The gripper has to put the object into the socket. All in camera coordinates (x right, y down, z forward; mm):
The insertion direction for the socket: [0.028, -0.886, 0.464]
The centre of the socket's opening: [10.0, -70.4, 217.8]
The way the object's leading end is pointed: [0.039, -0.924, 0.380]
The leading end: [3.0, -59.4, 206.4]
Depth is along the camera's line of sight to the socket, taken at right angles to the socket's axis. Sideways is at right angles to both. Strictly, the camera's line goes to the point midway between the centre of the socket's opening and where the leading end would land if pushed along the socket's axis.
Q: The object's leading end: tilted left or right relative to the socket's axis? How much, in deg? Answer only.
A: 0.7° right
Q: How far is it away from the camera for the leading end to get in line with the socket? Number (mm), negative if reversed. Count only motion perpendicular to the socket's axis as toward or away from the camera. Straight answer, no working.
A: 5.1
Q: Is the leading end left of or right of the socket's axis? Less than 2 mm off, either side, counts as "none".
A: Left
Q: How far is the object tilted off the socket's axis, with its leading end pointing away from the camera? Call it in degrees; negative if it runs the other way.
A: -5.3
